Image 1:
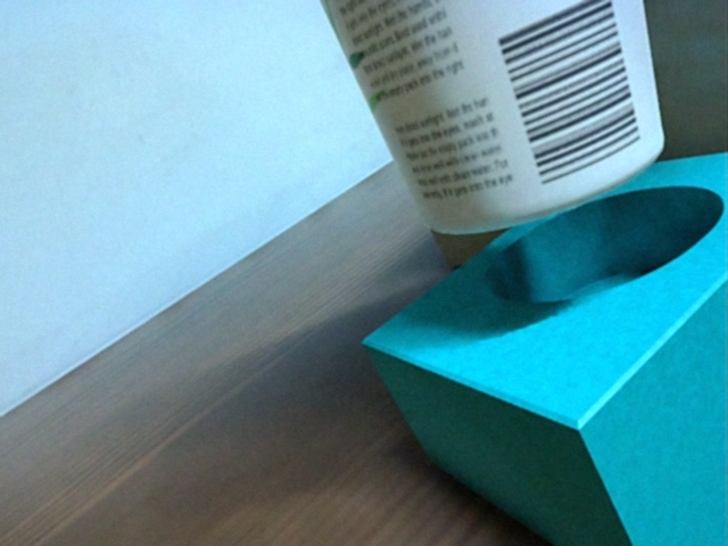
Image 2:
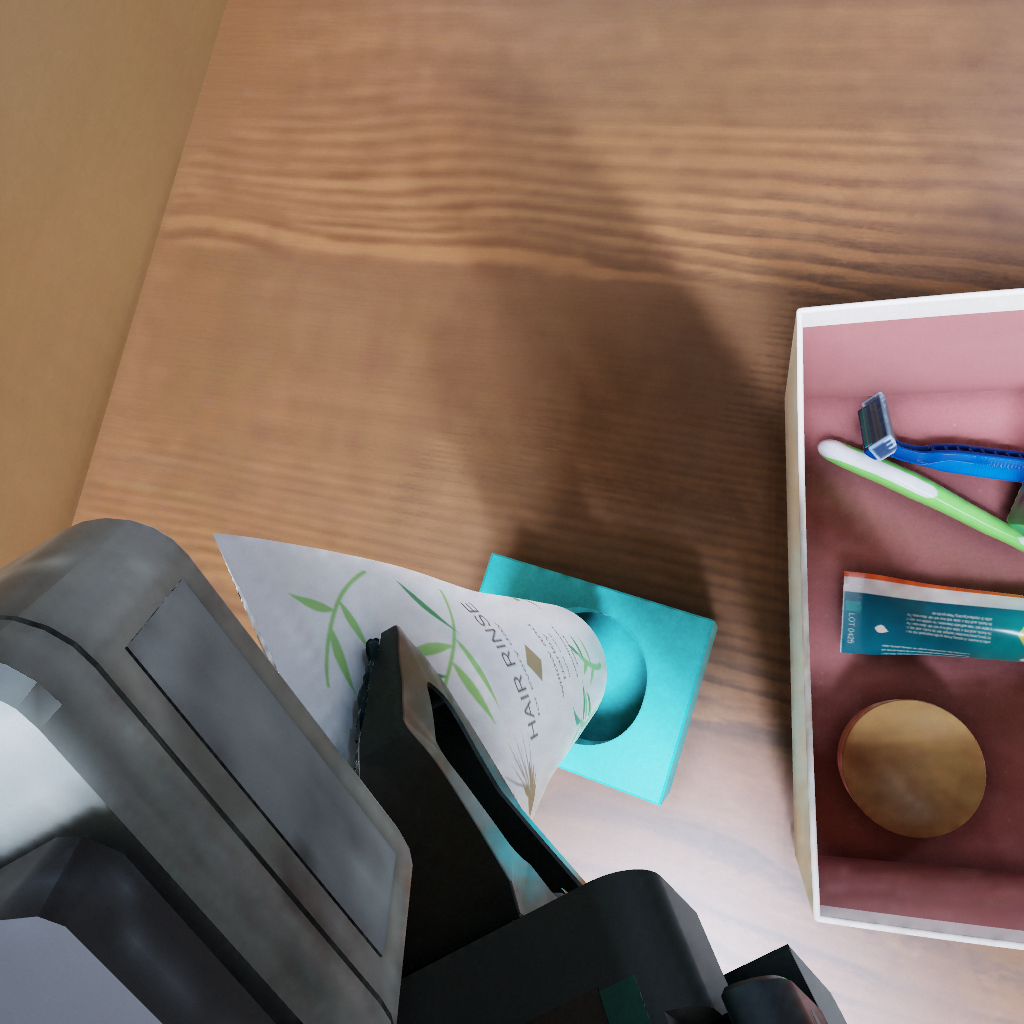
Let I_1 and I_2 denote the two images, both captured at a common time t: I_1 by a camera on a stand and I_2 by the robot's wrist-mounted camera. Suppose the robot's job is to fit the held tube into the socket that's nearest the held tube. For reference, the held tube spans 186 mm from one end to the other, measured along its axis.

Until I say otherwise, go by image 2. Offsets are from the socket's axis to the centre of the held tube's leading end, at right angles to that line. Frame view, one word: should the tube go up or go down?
down

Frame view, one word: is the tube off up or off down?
up

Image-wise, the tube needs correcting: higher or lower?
Lower

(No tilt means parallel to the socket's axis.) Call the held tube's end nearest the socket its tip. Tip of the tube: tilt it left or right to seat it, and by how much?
Right by 3°

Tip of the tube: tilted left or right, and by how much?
Left by 3°

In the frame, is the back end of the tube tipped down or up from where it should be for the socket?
down

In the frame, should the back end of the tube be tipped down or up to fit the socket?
up

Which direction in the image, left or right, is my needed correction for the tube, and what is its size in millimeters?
Right, 11 mm

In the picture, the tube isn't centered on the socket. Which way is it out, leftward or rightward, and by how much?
Leftward, 11 mm

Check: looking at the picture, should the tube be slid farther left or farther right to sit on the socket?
Farther right
